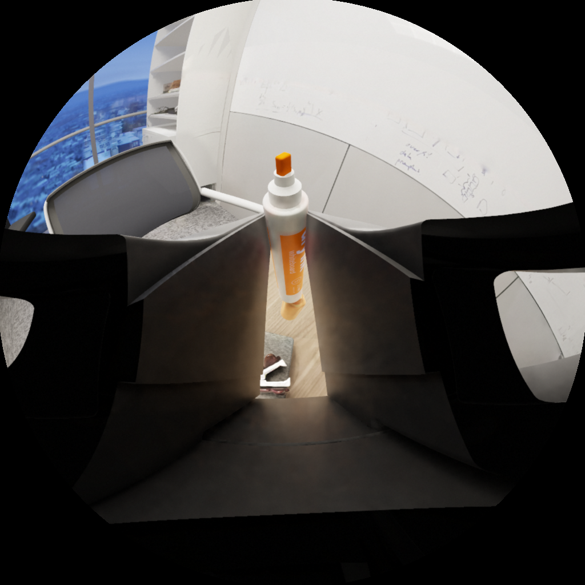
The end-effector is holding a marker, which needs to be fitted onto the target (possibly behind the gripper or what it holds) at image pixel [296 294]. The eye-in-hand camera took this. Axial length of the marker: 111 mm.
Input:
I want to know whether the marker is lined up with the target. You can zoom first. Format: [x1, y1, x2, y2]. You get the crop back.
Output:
[230, 230, 330, 330]
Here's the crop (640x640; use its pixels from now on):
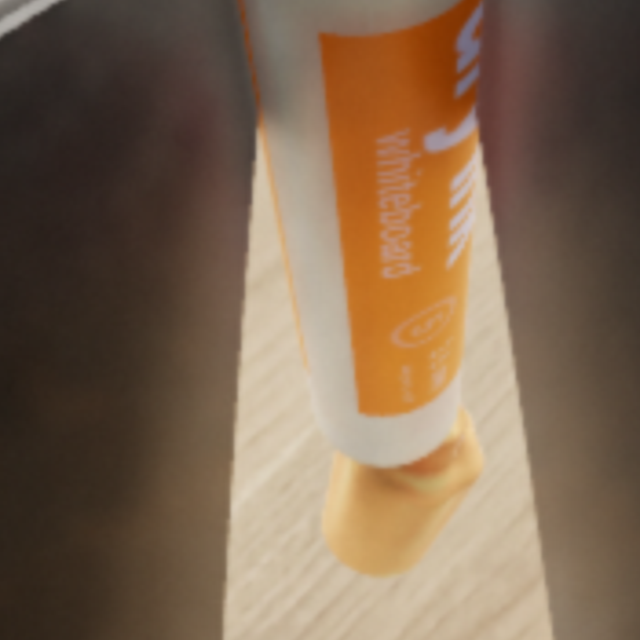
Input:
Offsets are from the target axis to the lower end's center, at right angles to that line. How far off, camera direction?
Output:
6.0 mm too close to the camera.
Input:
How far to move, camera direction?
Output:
6.0 mm away from the camera.
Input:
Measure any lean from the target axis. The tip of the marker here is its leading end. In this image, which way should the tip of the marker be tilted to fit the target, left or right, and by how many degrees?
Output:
Left, 9 degrees
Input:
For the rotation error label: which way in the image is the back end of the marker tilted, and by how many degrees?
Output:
Left, 9°
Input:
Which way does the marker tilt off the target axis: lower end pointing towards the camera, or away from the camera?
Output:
away
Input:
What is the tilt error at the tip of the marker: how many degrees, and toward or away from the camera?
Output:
20° away from the camera
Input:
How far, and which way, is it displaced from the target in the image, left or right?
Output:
5.3 mm left
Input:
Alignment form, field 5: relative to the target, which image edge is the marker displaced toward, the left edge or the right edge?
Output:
Left edge
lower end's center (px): (385,398)
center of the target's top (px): (427,411)
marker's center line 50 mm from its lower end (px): (373,173)
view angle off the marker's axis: 22°
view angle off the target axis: 40°
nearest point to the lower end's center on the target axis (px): (440,380)
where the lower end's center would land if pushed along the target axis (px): (373,429)
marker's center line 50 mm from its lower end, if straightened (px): (511,74)
